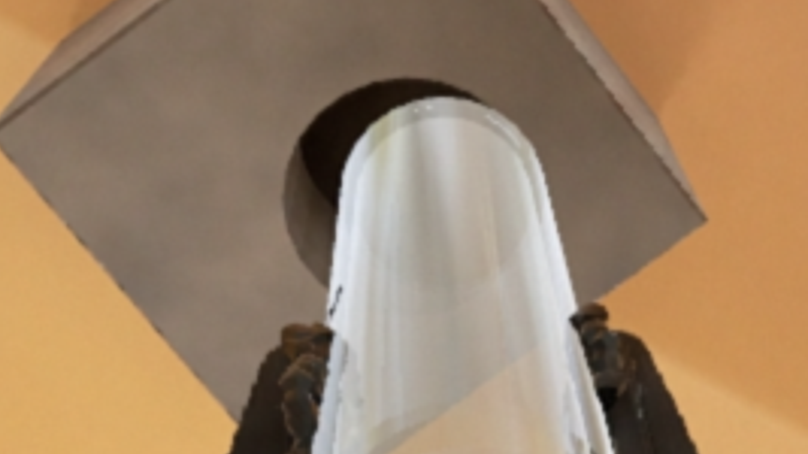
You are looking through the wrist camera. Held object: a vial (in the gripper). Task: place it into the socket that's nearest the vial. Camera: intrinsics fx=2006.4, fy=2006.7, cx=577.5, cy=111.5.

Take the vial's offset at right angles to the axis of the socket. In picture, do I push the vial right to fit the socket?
No
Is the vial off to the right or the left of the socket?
It's off to the right.
